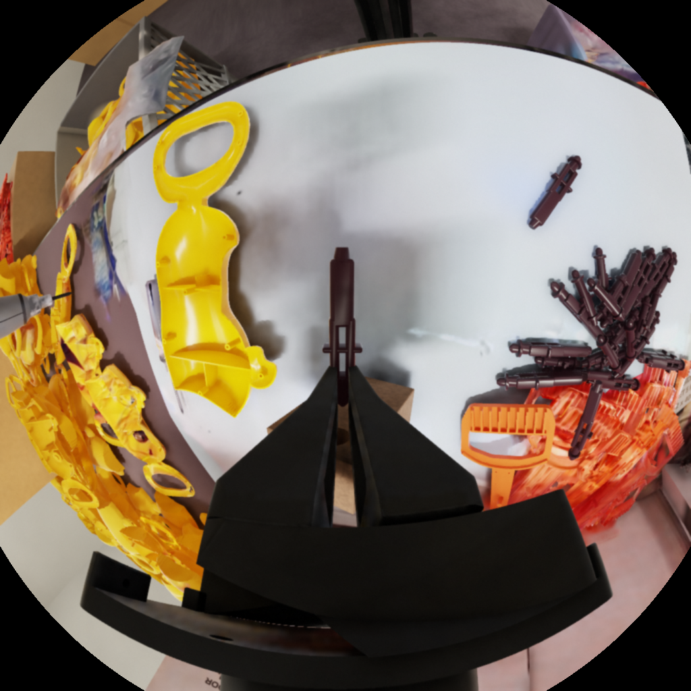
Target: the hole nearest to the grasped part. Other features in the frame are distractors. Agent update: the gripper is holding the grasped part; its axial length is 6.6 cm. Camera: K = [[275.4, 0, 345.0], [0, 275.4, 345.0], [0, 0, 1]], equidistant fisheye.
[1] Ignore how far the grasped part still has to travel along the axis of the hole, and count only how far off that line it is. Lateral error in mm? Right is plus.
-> 2.9 mm

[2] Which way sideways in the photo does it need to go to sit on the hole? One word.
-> left

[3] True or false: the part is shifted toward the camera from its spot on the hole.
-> False
